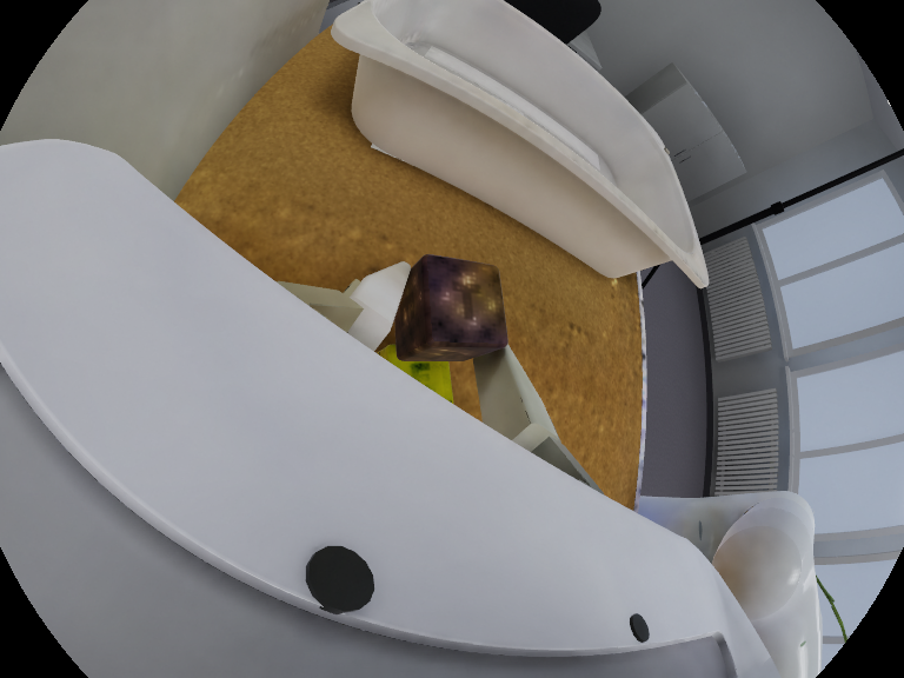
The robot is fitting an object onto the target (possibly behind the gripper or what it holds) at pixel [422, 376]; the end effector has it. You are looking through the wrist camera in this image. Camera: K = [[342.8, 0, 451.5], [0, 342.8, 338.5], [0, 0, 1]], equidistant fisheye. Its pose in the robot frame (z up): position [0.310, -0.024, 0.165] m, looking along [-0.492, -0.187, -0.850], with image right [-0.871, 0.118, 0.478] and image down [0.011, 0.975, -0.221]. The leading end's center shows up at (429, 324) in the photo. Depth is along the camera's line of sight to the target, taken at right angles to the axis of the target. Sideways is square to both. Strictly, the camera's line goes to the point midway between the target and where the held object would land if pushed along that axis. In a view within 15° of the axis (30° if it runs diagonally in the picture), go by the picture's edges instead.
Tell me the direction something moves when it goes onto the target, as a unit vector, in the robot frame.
[0.00, 0.00, -1.00]
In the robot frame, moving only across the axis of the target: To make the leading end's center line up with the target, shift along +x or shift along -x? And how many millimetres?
5.6 mm -x
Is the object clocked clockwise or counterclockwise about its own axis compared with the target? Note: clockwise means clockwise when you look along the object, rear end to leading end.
Clockwise
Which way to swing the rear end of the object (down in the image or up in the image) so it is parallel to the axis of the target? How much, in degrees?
0°
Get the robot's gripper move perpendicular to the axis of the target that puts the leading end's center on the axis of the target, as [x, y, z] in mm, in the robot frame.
[-5.6, 21.7, 0.0]
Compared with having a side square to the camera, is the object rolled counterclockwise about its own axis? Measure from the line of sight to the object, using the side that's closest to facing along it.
No
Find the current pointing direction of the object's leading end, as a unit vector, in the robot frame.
[0.00, 0.00, -1.00]
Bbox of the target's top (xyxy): [388, 343, 454, 411]
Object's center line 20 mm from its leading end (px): (449, 312)
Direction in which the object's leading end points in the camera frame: [-0.48, 0.22, 0.85]
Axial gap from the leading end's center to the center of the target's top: 26.0 mm
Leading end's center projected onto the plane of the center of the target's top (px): (409, 336)
